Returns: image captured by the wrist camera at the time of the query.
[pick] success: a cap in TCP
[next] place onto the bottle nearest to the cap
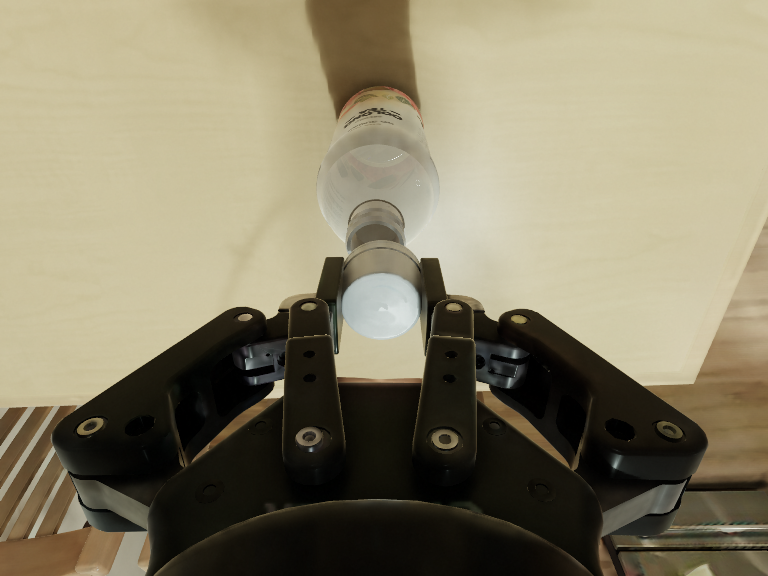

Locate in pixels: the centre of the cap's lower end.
(381, 276)

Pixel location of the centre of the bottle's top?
(375, 246)

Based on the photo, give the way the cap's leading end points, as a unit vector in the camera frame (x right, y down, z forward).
[0.01, -0.51, 0.86]

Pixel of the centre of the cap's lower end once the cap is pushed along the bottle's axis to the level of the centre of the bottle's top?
(382, 253)

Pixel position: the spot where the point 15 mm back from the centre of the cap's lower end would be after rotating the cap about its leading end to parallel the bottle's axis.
(381, 297)

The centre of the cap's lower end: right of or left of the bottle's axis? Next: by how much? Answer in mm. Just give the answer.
3.1 mm right

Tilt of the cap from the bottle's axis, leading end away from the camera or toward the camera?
Away

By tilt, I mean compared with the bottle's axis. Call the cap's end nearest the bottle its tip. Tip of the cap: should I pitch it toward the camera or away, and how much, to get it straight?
Toward, 3°

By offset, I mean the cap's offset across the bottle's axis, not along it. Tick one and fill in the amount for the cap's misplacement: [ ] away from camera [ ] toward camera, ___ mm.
Away from camera, 3.1 mm
